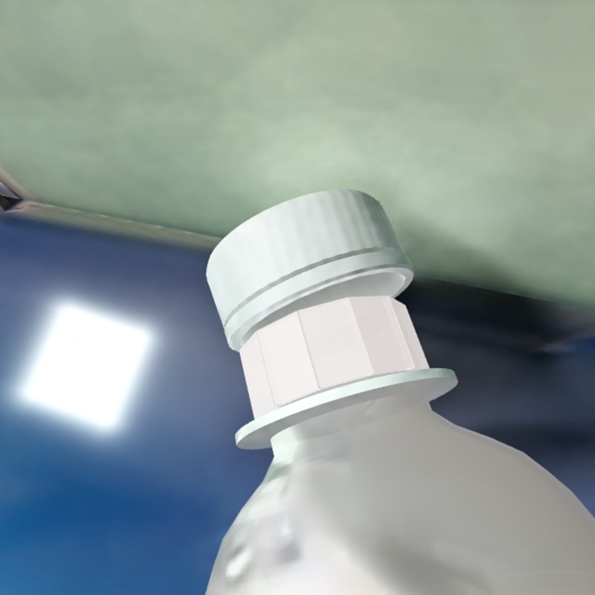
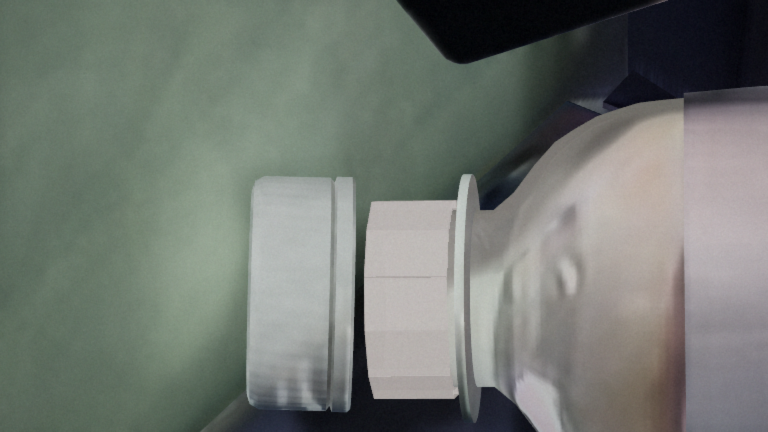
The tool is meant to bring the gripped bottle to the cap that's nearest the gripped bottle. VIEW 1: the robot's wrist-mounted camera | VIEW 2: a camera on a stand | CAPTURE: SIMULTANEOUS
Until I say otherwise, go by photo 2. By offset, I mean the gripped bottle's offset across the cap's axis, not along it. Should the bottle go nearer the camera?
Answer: No
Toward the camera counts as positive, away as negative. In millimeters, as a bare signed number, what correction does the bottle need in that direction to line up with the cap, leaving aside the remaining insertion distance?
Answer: -1.5
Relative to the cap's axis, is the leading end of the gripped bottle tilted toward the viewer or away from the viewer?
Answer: away
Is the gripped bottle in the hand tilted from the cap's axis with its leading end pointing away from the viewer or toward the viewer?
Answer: away
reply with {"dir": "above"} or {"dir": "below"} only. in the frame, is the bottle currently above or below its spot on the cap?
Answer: {"dir": "below"}
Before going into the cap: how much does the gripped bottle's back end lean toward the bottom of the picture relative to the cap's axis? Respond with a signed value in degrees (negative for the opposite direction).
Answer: -1.7
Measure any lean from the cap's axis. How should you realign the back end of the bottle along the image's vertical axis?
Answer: Tilt it down
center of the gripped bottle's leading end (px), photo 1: (323, 334)
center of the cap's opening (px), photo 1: (323, 314)
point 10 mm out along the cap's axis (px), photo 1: (343, 361)
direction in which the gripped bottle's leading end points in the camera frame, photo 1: [-0.26, -0.89, 0.39]
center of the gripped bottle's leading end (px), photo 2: (375, 299)
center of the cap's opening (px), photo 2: (352, 294)
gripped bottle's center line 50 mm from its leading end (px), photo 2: (680, 297)
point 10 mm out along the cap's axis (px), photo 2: (412, 295)
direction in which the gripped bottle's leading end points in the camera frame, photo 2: [-0.99, 0.01, 0.11]
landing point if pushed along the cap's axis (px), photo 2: (352, 298)
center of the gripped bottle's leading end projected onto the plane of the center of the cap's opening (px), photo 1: (315, 317)
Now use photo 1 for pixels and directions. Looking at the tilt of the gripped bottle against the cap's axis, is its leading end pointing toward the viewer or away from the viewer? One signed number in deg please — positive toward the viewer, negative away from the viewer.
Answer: -6.5
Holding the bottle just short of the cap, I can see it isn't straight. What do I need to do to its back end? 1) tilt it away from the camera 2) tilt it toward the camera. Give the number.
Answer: 1
